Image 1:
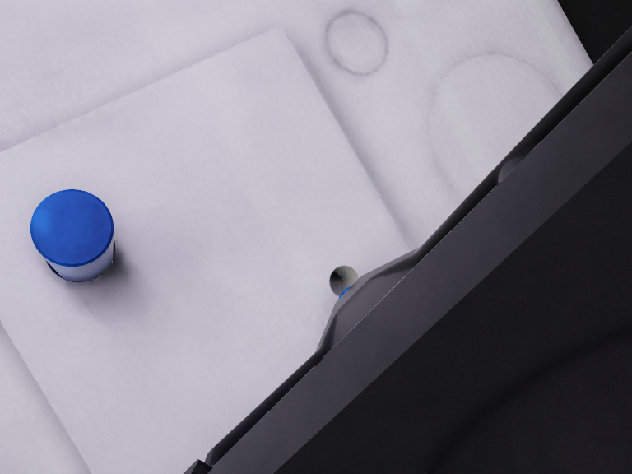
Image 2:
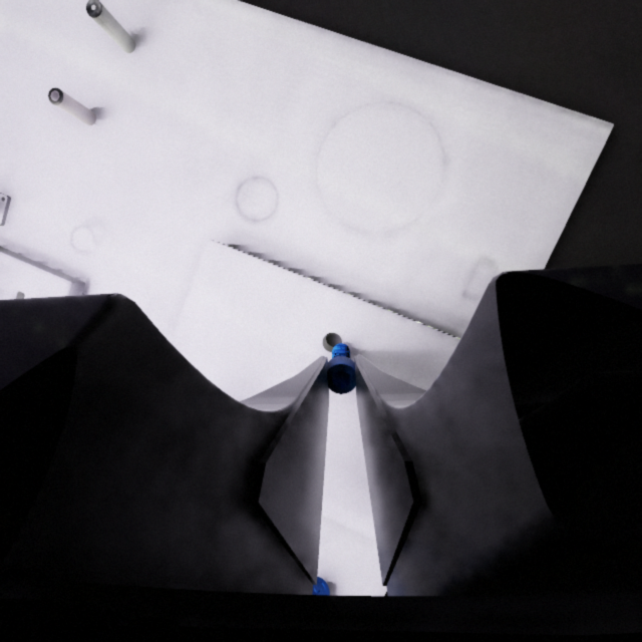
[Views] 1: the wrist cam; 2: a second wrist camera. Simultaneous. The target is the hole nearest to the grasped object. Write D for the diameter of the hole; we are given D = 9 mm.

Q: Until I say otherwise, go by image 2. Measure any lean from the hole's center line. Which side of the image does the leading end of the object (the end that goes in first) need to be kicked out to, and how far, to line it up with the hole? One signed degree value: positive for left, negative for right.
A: -3°

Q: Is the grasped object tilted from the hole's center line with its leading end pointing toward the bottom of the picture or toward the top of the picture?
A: up

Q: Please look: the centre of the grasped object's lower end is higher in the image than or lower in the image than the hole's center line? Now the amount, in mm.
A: lower, 4 mm

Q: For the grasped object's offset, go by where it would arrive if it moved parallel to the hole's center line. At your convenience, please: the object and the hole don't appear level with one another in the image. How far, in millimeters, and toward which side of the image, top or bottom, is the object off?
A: Toward the bottom, 4 mm
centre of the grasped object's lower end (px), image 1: (351, 300)
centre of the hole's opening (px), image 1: (345, 281)
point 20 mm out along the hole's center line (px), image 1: (371, 276)
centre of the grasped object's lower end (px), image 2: (341, 351)
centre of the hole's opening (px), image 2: (332, 342)
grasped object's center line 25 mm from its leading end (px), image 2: (340, 375)
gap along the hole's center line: 2 mm
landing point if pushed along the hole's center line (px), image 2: (341, 350)
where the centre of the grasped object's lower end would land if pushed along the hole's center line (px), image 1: (349, 300)
